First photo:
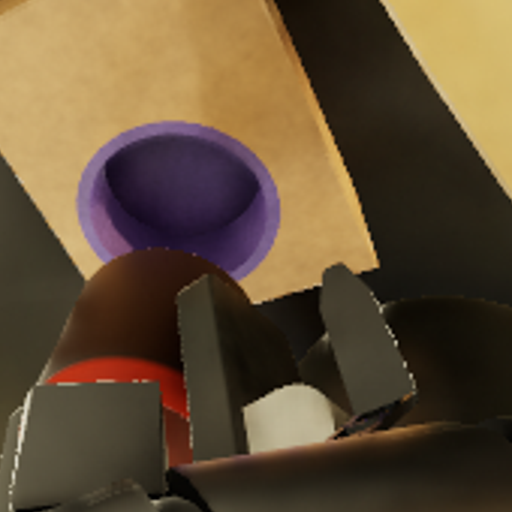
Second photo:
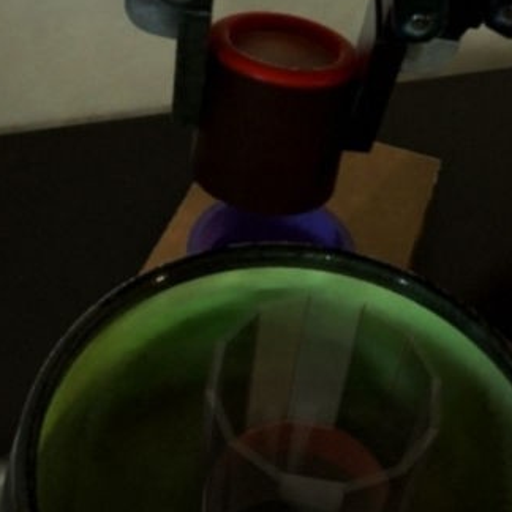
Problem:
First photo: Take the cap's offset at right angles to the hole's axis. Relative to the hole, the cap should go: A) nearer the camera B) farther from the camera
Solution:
A
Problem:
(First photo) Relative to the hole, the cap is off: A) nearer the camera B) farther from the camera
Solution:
B
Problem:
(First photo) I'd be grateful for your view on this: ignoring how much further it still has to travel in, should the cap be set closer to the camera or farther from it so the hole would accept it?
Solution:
closer
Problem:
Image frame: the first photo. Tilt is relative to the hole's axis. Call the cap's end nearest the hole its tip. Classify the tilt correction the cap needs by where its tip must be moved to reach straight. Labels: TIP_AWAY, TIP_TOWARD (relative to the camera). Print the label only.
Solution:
TIP_TOWARD
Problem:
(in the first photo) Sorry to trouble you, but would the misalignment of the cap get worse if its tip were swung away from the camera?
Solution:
Yes
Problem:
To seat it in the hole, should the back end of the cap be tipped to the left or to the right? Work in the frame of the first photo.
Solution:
right
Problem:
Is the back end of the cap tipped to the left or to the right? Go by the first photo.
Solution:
left
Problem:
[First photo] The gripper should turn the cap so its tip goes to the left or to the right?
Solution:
So the tip goes to the left.
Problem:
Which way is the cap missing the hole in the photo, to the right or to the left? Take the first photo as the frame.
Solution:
It's missing it to the right.
